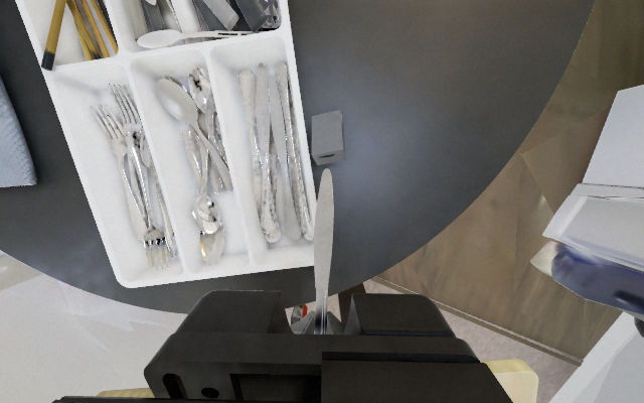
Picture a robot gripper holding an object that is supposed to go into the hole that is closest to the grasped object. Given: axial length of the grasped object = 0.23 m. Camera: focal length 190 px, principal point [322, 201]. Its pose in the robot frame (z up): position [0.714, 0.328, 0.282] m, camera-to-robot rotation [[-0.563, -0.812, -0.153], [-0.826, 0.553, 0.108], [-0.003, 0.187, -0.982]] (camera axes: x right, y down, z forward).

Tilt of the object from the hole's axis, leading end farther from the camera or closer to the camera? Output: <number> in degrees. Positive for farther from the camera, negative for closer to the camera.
0
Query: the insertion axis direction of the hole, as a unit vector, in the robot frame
[0.71, -0.46, -0.54]
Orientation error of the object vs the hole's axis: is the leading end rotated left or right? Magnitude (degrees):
Right, 3°
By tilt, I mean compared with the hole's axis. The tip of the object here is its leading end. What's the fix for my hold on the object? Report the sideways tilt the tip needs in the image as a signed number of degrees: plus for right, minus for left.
-3°
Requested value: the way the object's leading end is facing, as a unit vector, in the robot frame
[0.67, -0.51, -0.54]
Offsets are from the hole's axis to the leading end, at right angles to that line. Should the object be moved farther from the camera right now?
Yes
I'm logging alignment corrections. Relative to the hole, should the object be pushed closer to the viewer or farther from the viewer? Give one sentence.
It should be pushed farther from the viewer.
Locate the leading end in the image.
[326, 168]
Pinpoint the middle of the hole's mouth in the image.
[326, 156]
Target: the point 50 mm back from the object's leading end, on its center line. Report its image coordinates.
[325, 215]
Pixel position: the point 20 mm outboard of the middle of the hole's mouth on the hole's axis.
[326, 172]
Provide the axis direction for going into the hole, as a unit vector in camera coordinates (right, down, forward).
[-0.02, -0.93, 0.37]
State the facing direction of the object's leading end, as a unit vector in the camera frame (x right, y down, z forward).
[0.04, -0.93, 0.37]
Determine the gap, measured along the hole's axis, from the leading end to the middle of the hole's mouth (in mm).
18.8 mm
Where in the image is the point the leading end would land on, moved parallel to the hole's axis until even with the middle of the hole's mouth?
[326, 153]
